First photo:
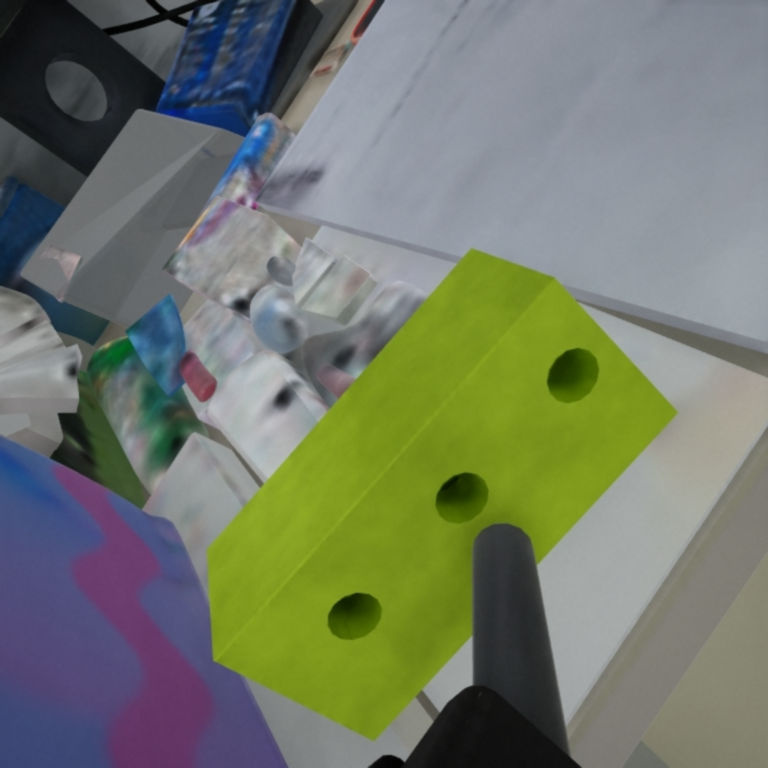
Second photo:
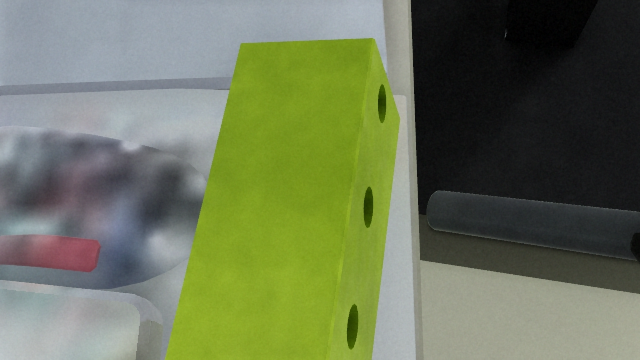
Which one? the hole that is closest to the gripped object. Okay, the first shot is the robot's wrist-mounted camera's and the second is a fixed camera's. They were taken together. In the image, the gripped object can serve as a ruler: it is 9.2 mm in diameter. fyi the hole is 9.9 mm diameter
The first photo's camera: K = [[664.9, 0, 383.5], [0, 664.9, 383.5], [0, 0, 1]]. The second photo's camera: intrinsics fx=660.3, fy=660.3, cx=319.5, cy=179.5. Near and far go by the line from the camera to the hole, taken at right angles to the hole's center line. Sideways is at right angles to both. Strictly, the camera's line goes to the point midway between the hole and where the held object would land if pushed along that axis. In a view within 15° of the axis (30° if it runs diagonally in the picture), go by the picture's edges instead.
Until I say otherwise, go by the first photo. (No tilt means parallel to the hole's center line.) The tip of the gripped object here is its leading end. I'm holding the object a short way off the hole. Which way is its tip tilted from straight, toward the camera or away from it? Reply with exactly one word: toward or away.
away
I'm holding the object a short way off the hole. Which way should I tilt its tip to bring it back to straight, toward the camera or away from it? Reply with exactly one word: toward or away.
toward
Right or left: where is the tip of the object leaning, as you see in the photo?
right
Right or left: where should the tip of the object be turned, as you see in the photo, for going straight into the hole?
left
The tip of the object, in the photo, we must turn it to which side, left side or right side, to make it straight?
left
